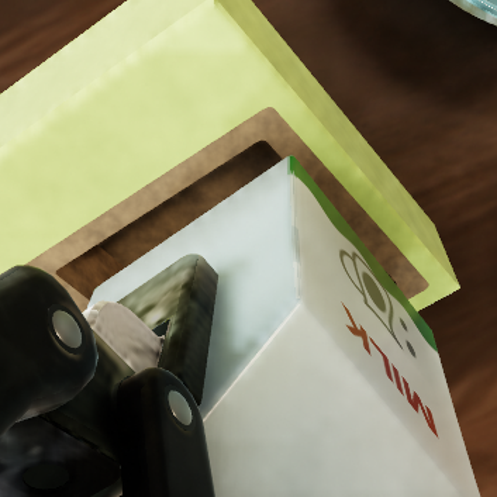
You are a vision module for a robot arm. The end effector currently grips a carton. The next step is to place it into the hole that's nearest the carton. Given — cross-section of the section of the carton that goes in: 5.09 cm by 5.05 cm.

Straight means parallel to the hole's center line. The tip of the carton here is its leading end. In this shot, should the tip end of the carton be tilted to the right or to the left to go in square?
It should be tilted to the left.
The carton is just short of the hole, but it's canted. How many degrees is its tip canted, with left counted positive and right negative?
-5°
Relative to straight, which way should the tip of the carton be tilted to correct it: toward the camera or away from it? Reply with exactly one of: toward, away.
toward
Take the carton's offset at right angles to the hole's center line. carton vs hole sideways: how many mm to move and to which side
5.8 mm, left
